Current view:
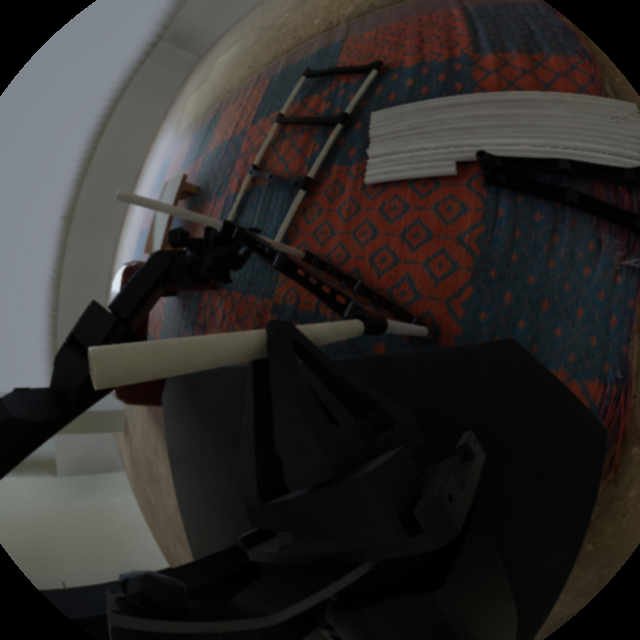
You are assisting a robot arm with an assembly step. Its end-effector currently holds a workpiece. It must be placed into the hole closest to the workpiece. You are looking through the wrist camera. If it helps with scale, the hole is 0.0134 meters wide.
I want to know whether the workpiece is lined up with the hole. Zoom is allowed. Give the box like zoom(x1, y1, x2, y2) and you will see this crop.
zoom(280, 280, 380, 380)
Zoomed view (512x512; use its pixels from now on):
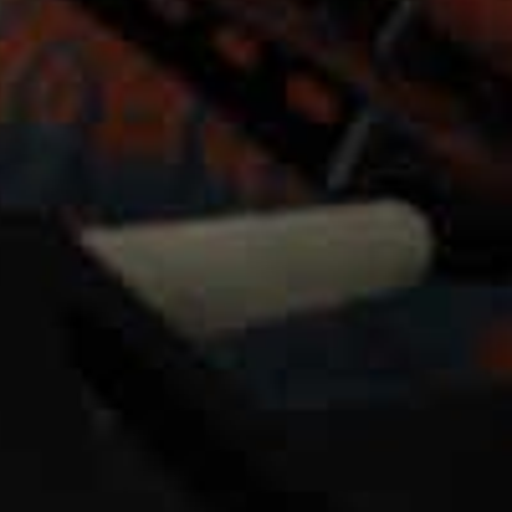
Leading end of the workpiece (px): (392, 245)
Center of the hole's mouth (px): (404, 216)
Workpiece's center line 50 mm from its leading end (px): (210, 276)
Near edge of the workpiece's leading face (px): (432, 250)
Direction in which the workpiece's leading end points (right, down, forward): [0.55, -0.05, 0.83]
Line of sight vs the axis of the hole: 31 degrees
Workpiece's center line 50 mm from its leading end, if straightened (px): (179, 220)
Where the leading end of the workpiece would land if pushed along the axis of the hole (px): (413, 248)
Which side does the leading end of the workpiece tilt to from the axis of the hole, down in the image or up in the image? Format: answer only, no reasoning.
Up
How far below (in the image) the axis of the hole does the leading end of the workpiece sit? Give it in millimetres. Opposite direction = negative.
5
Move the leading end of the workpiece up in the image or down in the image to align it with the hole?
Up
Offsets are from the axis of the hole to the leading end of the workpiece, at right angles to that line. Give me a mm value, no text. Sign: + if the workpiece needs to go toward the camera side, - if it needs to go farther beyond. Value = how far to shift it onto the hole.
-2
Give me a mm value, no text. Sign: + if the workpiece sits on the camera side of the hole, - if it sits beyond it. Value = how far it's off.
2
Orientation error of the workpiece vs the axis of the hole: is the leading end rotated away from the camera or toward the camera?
Away
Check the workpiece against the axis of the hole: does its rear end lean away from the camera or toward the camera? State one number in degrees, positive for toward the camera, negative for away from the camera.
6
